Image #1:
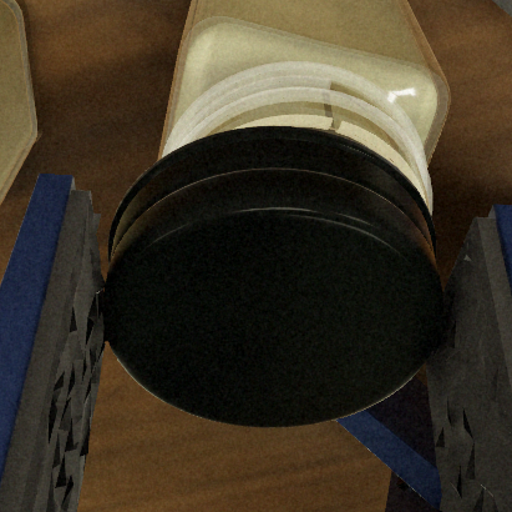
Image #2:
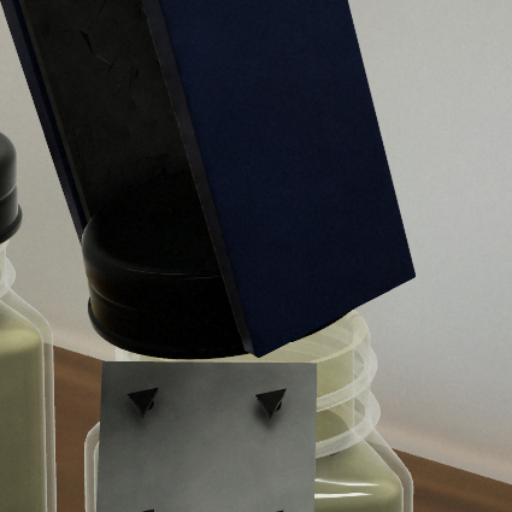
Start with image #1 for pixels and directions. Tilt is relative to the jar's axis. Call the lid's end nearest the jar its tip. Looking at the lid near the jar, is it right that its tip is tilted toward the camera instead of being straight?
Yes

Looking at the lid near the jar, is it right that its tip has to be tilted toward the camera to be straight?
No

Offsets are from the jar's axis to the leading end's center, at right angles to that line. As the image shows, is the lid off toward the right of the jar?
No
